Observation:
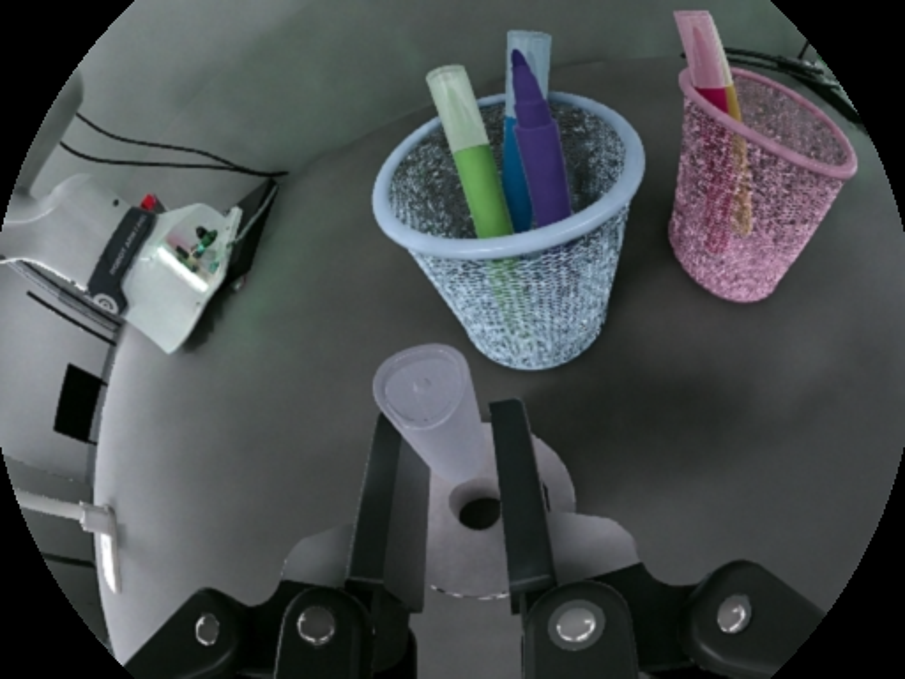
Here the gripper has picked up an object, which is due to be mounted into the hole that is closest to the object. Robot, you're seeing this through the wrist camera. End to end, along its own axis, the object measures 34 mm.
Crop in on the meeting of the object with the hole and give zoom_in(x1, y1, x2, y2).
zoom_in(270, 260, 600, 590)
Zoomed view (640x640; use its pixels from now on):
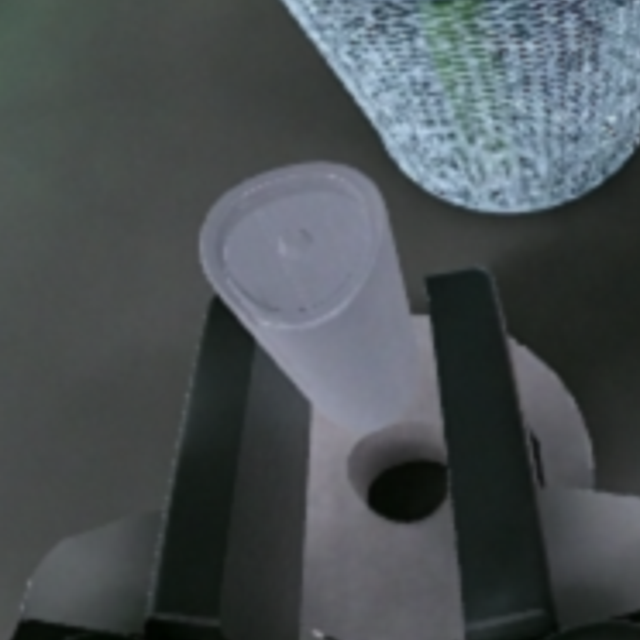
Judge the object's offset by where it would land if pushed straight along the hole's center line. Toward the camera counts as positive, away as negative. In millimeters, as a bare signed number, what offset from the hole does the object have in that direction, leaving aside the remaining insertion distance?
-4.8
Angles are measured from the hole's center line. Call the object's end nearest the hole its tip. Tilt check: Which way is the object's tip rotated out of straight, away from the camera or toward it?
The tip is rotated 8° away from the camera.
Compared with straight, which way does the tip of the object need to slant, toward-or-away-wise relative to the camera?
Toward the camera
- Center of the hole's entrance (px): (402, 469)
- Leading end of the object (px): (361, 373)
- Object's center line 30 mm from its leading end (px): (303, 261)
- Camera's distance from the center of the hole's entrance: 10.3 cm
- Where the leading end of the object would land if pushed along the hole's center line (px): (389, 445)
